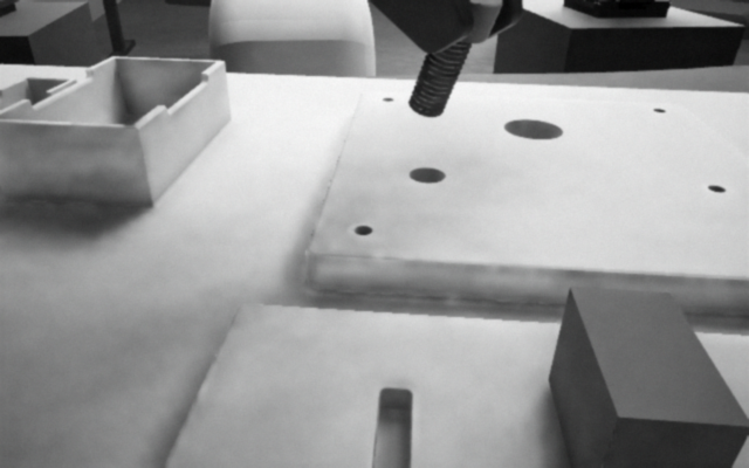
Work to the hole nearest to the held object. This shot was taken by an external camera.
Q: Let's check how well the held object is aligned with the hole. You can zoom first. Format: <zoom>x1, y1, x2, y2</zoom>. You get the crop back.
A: <zoom>280, 0, 520, 240</zoom>
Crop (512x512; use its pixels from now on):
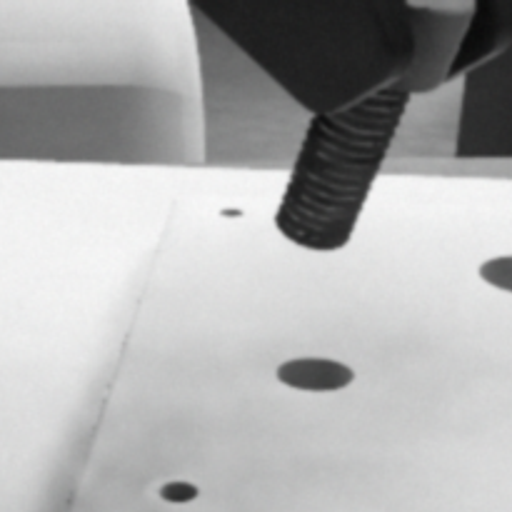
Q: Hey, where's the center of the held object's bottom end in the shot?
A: (310,230)
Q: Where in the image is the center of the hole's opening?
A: (314,373)
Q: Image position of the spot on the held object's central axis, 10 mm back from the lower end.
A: (343,149)
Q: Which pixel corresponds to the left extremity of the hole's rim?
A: (276,371)
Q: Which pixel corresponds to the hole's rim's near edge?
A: (313,389)
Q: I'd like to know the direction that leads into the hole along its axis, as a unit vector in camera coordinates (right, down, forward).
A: [-0.02, 0.86, 0.50]
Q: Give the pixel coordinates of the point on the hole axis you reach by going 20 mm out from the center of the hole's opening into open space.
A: (326,203)
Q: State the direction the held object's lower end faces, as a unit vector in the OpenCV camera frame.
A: [-0.27, 0.67, 0.69]
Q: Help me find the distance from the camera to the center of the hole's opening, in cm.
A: 14.2 cm
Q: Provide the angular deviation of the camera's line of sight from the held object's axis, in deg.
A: 60.0
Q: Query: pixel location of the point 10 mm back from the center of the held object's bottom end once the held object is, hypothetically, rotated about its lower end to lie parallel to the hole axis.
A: (317,136)
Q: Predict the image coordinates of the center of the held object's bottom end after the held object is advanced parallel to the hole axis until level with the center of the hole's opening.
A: (301,377)
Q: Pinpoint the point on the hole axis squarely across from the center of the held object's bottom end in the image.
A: (325,226)
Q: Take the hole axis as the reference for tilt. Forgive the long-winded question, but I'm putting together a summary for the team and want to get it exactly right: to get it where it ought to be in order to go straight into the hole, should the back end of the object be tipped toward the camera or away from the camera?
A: Away
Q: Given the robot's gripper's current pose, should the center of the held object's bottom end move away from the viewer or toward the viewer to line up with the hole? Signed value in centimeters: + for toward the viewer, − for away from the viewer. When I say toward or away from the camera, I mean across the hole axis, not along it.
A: -0.1
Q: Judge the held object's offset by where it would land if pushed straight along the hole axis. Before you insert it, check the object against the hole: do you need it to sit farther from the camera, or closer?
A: Farther
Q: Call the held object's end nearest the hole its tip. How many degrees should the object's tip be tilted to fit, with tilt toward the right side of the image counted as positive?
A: 16.2°
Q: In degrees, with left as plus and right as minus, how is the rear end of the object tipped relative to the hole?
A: -16.2°
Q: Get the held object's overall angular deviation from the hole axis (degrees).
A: 21.1
